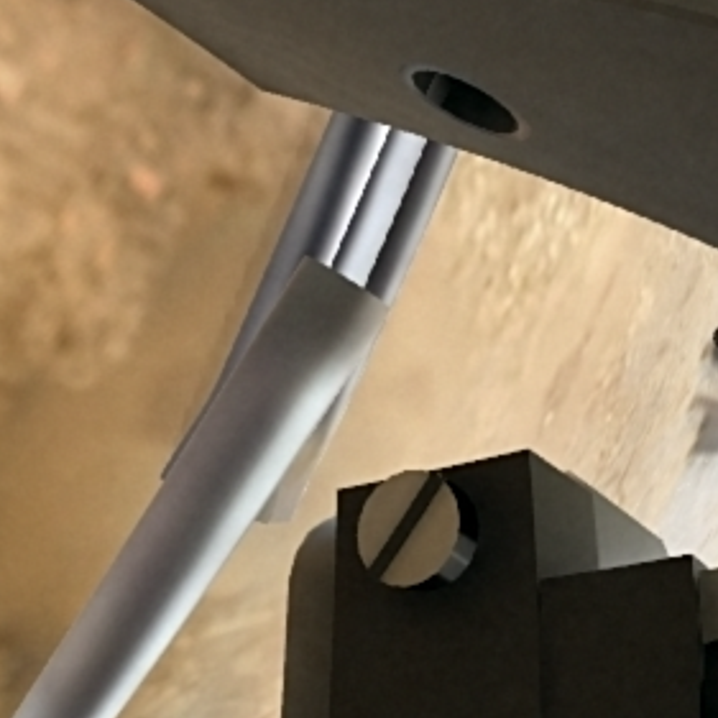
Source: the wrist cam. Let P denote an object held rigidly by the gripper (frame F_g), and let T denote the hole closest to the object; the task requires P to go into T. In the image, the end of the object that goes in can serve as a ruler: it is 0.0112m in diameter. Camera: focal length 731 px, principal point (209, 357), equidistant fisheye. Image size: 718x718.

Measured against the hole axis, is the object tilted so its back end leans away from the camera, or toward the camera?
Toward

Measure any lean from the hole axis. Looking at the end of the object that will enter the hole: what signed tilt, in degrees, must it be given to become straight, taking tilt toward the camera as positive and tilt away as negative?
3.0°

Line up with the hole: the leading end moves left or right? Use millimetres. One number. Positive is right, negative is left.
2.5

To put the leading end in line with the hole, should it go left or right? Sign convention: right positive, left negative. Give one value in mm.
2.5

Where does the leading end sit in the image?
(347, 282)

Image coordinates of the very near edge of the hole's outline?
(474, 85)

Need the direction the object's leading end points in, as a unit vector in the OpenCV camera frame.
[0.52, -0.84, -0.12]

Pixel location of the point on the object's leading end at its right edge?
(390, 309)

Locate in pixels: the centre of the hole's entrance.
(464, 102)

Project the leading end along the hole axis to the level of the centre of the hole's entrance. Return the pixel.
(446, 90)

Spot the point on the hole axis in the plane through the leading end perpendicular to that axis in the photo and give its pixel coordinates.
(367, 293)

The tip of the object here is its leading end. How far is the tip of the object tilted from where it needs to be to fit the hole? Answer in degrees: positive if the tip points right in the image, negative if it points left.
+3.8°

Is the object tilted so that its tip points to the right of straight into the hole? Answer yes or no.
yes

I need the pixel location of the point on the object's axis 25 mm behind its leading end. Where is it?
(229, 468)
